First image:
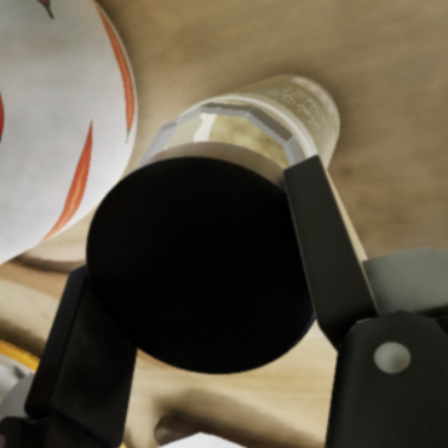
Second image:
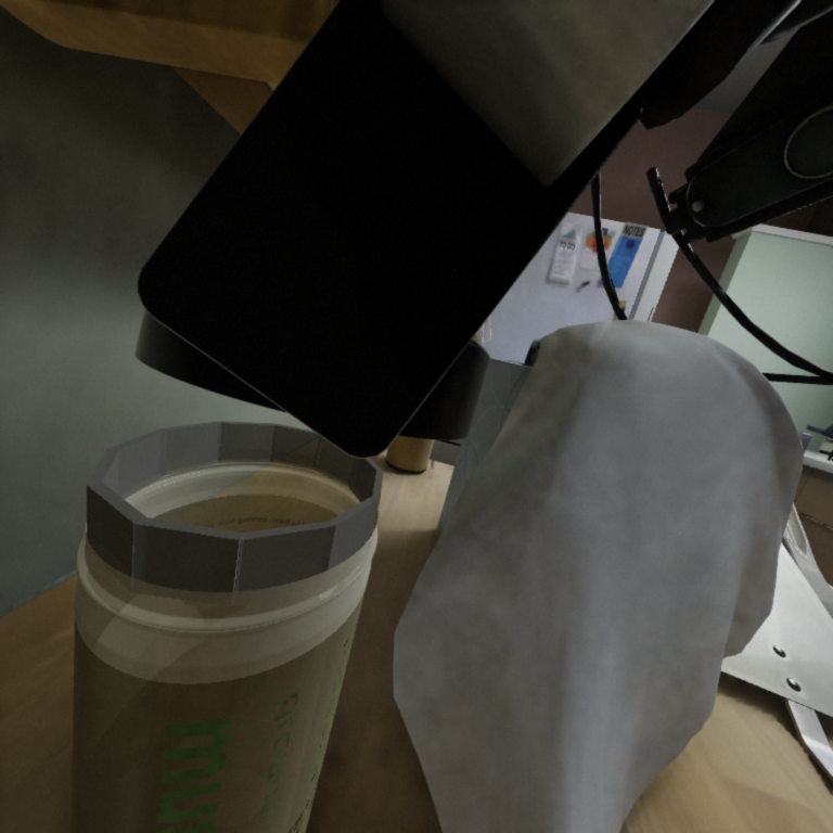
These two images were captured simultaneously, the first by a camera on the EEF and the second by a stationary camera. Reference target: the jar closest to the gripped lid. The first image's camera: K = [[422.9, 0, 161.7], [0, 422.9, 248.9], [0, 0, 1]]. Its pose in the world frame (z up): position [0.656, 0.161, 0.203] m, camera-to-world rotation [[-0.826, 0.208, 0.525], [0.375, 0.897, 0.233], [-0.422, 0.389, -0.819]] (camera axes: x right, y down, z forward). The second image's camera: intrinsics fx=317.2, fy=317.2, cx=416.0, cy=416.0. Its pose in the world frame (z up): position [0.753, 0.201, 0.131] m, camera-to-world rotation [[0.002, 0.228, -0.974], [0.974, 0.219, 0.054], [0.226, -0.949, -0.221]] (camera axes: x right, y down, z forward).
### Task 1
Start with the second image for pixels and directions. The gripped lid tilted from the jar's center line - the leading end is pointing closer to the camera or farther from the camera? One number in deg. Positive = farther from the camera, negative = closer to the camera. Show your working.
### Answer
Leading end at (327, 393)
10 mm back along its center line: (341, 336)
If it were straight, that would be at (336, 334)
The difference has a component of 0.5 px farther from the camera
At about 0.57 px/mm, that's 0.5 / 0.57 = 0.9 mm
Its back end leans asin(0.9 / 10) = 5° that way, so its leading end points closer to the camera
Final answer: -5
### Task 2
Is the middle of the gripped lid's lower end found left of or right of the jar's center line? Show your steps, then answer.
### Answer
Leading end at (327, 393), jar at (264, 461)
Gap along the axis ≈ 14.8 mm
Pushed straight on, it lands at (313, 471)
Its miss has a component of 50.7 px right
Scale that way ≈ 5.88 px/mm
Offset = 50.7 / 5.88 = 8.6 mm
Final answer: Right
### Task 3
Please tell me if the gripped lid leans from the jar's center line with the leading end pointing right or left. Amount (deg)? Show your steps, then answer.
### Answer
Leading end at (327, 393)
10 mm back along its center line: (341, 336)
If it were straight, that would be at (336, 334)
The difference has a component of 5.1 px right
At about 6.2 px/mm, that's 5.1 / 6.2 = 0.8 mm
Its back end leans asin(0.8 / 10) = 5° that way, so its leading end points left
Final answer: Left, 5°
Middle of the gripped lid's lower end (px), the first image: (207, 251)
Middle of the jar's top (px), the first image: (214, 197)
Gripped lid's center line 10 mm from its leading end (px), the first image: (197, 271)
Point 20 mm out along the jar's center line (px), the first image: (184, 224)
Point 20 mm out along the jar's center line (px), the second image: (278, 351)
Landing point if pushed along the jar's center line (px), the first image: (226, 229)
